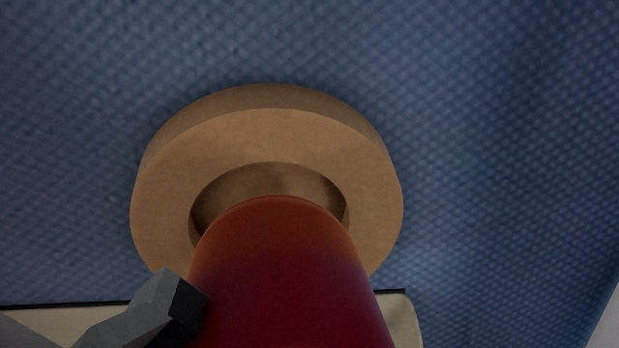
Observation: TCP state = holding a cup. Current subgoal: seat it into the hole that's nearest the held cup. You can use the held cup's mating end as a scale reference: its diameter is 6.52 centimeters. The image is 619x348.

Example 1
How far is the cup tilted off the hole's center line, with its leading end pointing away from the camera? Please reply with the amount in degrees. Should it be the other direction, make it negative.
15
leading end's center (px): [275, 261]
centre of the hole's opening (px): [270, 227]
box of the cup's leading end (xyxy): [197, 192, 350, 324]
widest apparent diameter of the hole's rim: 162 px
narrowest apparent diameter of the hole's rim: 121 px
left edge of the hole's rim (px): [188, 233]
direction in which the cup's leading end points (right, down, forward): [-0.09, -0.37, 0.93]
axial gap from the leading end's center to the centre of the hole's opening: 20.8 mm
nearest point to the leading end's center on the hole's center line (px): [272, 262]
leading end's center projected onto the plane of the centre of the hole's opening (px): [272, 227]
